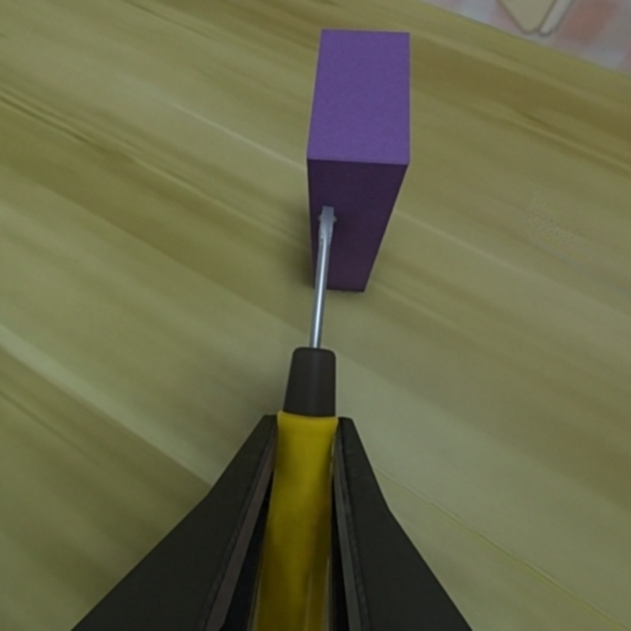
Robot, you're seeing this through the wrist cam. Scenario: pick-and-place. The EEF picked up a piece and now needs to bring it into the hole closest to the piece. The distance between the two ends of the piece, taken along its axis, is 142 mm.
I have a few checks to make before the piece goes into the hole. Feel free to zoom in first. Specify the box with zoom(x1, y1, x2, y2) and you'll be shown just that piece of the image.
zoom(270, 160, 400, 290)
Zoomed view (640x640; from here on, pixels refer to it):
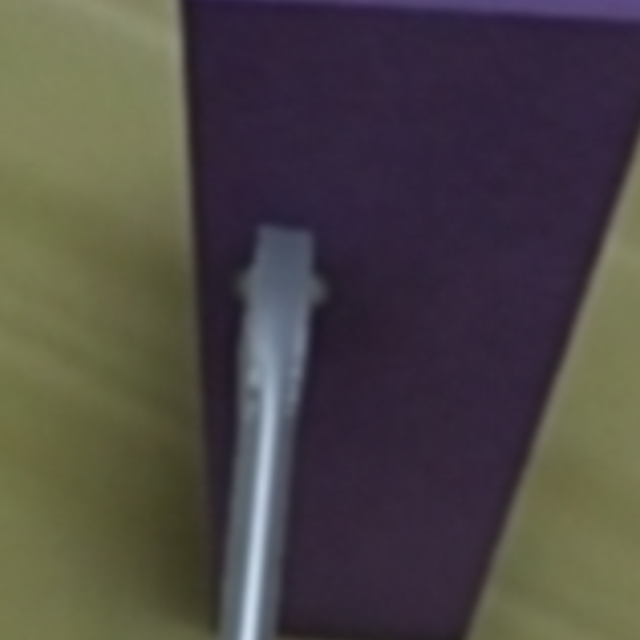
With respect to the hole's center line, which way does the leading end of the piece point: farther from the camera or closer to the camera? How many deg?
8 degrees closer
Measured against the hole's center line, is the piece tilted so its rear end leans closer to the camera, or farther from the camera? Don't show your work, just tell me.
Farther
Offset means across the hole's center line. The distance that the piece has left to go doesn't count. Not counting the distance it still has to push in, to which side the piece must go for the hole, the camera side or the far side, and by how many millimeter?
To the far side, 7.2 mm.
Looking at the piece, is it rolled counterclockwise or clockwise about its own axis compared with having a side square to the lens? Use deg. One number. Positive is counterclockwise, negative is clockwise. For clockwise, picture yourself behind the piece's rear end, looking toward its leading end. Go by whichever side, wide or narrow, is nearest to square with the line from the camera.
-7
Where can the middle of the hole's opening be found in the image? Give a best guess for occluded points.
[280, 288]
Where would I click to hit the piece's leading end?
[285, 231]
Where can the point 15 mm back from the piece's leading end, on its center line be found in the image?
[264, 450]
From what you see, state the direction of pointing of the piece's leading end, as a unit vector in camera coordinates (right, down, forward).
[0.10, -0.98, 0.16]
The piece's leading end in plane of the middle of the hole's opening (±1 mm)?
Yes
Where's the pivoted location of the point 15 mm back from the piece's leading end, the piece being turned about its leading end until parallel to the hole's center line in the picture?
[267, 435]
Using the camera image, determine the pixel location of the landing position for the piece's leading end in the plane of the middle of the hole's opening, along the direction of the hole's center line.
[286, 223]
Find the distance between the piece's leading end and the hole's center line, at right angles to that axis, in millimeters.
7.2
